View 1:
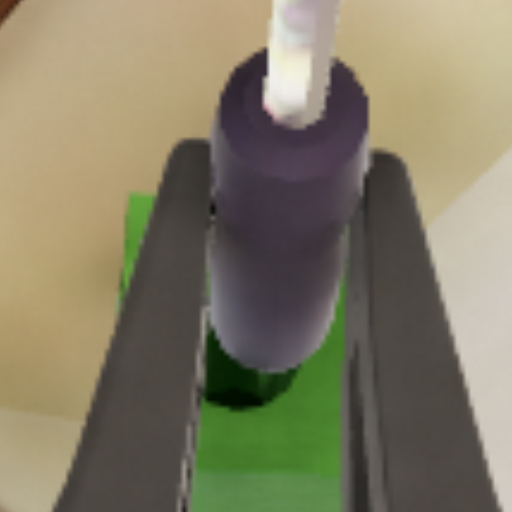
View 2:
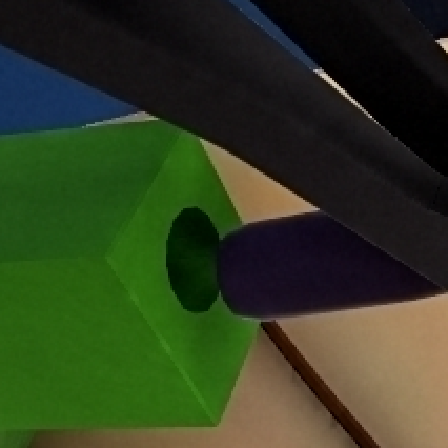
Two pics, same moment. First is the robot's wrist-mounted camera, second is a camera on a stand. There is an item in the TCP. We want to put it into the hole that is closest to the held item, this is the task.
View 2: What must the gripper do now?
Swing the item's tail end 4° toward the bottom of the picture and 3° to the far side, pivoting on its leading end. Move the item 2.2 mm toward the top of the picture and 2.1 mm to the far side. Then slide it straight in.
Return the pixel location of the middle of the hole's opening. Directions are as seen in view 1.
[239, 347]
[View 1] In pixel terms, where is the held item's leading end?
[269, 322]
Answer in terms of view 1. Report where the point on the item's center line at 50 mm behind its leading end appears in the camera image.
[291, 122]
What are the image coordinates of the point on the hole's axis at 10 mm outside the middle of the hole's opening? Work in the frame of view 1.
[241, 310]
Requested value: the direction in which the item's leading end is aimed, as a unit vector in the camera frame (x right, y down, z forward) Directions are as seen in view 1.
[0.01, 0.51, 0.86]
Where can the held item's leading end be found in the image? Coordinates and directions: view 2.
[233, 275]
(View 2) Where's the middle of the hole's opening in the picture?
[196, 260]
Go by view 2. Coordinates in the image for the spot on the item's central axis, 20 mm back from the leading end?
[372, 255]
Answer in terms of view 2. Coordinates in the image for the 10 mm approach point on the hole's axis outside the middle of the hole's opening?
[263, 256]
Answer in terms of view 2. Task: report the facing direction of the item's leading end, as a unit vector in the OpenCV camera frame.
[-0.94, 0.14, 0.32]
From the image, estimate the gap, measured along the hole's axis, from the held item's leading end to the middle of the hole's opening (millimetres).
6.7 mm
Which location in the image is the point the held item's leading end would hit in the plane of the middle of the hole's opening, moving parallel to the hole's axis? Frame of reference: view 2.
[188, 277]
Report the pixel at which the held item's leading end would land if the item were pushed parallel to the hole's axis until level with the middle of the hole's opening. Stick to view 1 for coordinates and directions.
[266, 346]
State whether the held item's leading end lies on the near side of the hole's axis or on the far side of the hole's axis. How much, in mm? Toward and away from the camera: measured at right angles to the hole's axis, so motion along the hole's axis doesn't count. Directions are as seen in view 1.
Far side, 0.4 mm
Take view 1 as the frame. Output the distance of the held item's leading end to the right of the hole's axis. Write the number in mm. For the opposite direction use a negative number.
3.0
